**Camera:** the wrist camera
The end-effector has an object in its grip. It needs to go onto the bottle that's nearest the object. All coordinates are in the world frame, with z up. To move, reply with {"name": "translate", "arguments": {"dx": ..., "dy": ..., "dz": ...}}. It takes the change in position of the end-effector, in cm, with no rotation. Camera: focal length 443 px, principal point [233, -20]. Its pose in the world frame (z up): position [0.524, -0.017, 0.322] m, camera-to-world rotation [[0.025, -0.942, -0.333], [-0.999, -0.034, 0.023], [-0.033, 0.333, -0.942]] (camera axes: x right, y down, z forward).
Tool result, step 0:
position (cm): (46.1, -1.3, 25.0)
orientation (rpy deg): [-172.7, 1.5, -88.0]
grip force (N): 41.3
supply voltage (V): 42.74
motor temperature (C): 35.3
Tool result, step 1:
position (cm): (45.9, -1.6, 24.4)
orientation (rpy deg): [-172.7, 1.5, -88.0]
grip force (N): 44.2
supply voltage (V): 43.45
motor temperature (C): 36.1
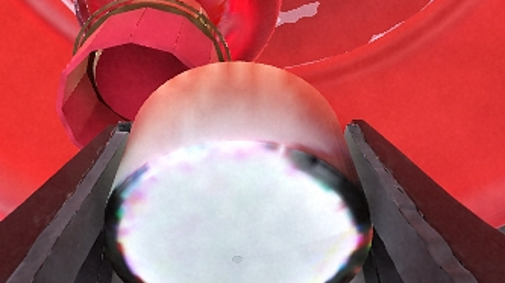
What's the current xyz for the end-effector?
(45.9, -1.6, 24.4)

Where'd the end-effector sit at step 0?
(46.1, -1.3, 25.0)

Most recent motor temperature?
36.1 C

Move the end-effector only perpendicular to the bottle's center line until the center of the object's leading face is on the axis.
{"name": "translate", "arguments": {"dx": -0.1, "dy": 2.5, "dz": 0.0}}
